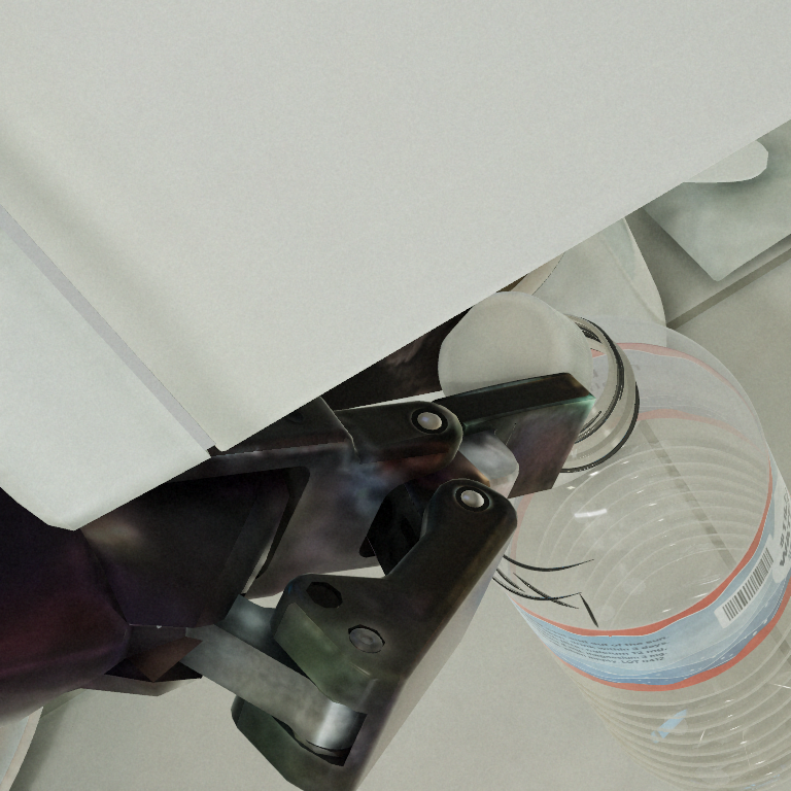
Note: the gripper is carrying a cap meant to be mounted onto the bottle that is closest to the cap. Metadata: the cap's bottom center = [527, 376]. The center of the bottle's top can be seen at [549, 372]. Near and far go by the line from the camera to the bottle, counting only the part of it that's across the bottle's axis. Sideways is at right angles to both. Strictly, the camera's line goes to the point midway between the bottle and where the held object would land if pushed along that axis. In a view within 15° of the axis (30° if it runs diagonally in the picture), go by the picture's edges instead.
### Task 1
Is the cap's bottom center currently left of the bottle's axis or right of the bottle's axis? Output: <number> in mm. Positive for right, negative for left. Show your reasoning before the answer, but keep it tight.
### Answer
Bottom at [527, 376], bottle at [549, 372]
Gap along the axis ≈ 2.9 mm
Pushed straight on, it lands at [531, 382]
Its miss has a component of 20.8 px left
Scale that way ≈ 5.48 px/mm
Offset = 20.8 / 5.48 = 3.8 mm
So: -3.8
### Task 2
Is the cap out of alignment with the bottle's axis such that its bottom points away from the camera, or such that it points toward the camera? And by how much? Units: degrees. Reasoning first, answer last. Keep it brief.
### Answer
Bottom at [527, 376]
10 mm back along its center line: [506, 361]
If it were straight, that would be at [514, 354]
The difference has a component of 0.7 px toward the camera
At about 4.97 px/mm, that's 0.7 / 4.97 = 0.1 mm
Its tail end leans asin(0.1 / 10) = 1° that way, so its bottom points away from the camera
So: 1° away
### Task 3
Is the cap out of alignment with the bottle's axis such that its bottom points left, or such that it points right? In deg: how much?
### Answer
11° right
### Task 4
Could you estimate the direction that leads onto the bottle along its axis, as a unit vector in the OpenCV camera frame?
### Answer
[0.27, 0.38, 0.88]
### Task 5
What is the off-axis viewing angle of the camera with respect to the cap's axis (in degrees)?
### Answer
28
